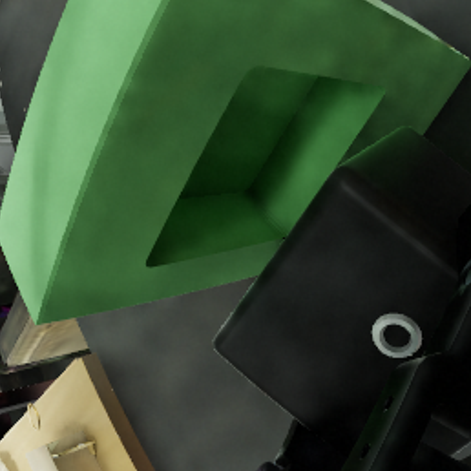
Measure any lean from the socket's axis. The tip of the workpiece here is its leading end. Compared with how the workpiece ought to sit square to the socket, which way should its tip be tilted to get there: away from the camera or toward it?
Away from the camera
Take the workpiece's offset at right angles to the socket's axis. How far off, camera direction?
7.1 mm too far from the camera.
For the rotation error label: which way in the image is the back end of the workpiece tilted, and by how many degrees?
Right, 6.8°
